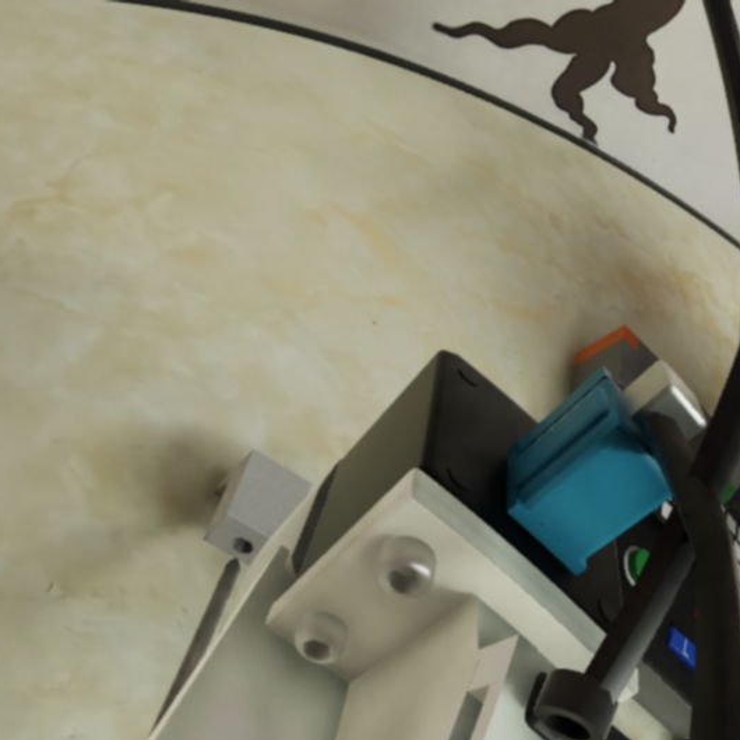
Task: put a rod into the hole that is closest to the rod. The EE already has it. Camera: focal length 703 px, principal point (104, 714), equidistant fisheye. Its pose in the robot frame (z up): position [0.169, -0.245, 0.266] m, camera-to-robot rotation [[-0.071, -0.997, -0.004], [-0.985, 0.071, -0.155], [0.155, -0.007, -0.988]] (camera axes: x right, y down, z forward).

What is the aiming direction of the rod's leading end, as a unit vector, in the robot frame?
[0.70, -0.51, -0.49]
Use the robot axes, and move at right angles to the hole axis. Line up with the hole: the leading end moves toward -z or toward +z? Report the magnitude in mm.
+z, 2.1 mm
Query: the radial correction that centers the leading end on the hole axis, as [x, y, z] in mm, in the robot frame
[0.8, 0.3, 2.1]
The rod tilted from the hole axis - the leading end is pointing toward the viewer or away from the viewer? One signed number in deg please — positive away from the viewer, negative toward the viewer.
16
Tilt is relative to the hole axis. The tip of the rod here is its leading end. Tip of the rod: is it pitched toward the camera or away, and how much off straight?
Away, 16°
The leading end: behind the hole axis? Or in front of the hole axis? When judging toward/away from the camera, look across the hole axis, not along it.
Behind
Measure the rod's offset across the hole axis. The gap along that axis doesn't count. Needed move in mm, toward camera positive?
2.3 mm
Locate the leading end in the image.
(236, 560)
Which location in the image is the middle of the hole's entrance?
(241, 545)
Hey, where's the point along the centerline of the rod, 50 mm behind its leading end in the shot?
(194, 656)
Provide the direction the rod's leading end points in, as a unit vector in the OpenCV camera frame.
[0.38, -0.73, 0.56]
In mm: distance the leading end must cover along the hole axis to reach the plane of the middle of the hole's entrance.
5.0 mm
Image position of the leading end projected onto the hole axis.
(237, 556)
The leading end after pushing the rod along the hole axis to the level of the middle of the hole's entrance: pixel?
(240, 549)
